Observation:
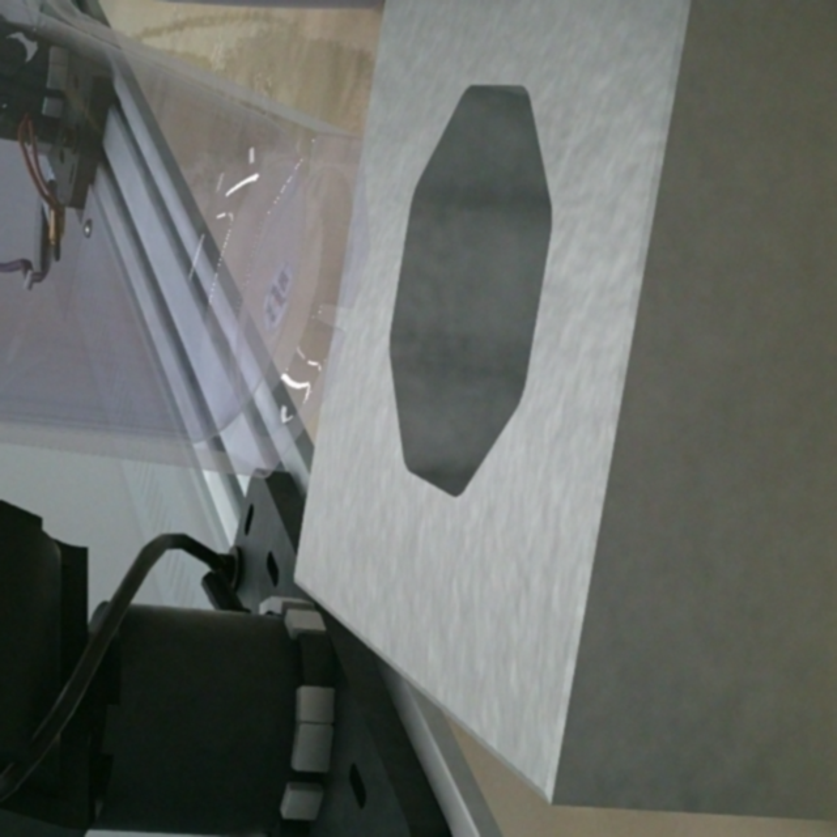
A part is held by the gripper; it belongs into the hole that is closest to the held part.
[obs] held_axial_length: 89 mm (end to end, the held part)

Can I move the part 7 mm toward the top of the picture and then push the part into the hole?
Not yet. Swing the part's tail end 7 degrees toward the bottom of the picture and 3 degrees further from the camera, pivoting on its leading end. Then make that move, and slide it straight in.
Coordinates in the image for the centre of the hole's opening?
(463, 286)
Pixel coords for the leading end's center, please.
(294, 301)
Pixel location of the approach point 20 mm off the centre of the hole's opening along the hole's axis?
(358, 271)
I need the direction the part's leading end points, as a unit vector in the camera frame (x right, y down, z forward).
[0.89, 0.23, 0.39]
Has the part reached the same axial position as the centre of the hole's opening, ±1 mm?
no
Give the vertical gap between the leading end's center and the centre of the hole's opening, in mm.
31 mm
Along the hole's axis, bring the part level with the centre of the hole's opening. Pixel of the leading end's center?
(459, 324)
